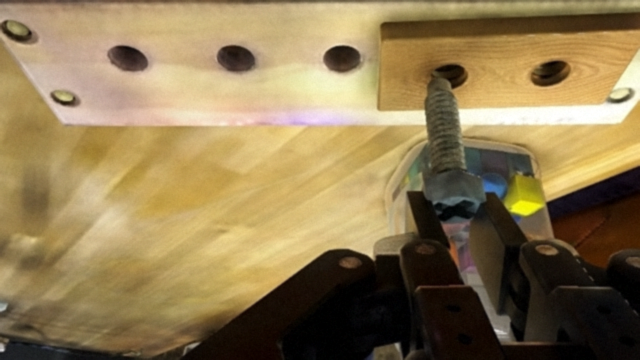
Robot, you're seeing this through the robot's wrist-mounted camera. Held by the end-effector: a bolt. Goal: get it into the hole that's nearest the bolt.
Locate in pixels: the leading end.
(438, 84)
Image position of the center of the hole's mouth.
(448, 77)
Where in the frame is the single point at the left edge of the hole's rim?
(429, 81)
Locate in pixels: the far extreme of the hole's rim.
(449, 89)
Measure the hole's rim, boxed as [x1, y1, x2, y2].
[429, 65, 467, 89]
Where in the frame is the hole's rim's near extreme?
(446, 65)
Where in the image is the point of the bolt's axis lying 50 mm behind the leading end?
(452, 208)
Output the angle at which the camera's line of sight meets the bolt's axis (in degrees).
50 degrees
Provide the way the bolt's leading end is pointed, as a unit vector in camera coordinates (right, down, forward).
[0.02, -0.86, 0.51]
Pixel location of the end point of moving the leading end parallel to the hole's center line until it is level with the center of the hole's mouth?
(437, 75)
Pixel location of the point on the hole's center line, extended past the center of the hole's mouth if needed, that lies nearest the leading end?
(449, 87)
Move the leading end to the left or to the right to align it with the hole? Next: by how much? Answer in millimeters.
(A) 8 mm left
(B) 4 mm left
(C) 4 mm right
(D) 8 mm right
C
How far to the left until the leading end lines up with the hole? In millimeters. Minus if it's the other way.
-4
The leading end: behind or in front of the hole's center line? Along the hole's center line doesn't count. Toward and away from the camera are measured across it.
In front
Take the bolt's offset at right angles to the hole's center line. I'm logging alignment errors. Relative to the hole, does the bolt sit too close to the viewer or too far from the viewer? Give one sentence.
It sits too close to the viewer.
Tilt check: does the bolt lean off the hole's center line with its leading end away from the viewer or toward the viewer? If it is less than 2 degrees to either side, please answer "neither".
neither
